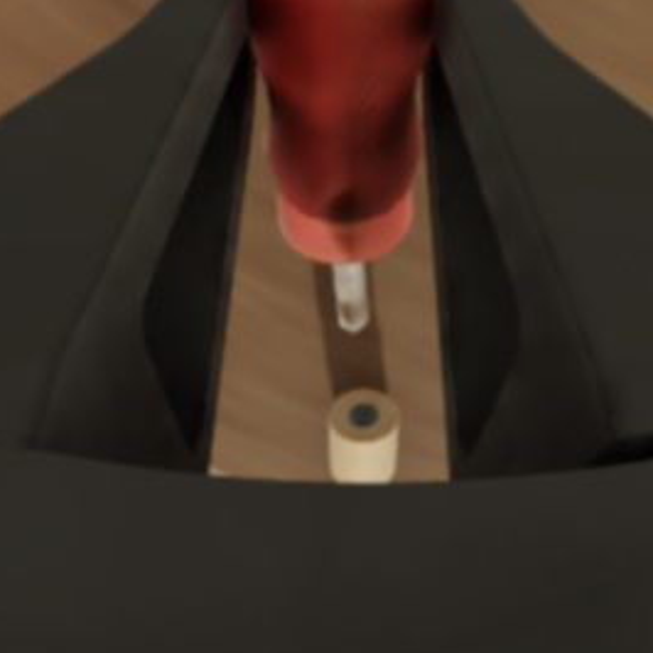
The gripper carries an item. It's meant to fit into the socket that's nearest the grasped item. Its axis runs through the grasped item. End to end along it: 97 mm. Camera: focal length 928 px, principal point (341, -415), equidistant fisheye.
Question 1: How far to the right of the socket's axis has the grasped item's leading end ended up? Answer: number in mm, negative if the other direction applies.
-1.7
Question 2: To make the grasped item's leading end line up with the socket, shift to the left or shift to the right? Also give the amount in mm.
1.7 mm right
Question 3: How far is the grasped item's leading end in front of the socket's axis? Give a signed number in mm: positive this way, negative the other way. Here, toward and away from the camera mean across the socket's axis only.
-5.4
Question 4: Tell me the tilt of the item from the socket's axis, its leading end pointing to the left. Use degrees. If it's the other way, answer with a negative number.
-1
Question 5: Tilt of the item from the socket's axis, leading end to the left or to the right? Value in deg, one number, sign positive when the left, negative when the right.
-1
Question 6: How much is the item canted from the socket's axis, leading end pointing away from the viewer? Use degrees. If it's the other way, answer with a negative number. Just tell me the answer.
+4
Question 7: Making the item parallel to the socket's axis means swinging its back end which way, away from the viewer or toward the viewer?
Away
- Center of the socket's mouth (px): (363, 415)
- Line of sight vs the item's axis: 29°
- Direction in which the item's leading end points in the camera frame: [0.02, 0.97, 0.26]
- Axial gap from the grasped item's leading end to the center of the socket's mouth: 23.9 mm
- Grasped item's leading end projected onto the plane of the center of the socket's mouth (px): (354, 392)
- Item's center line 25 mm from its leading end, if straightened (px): (354, 243)
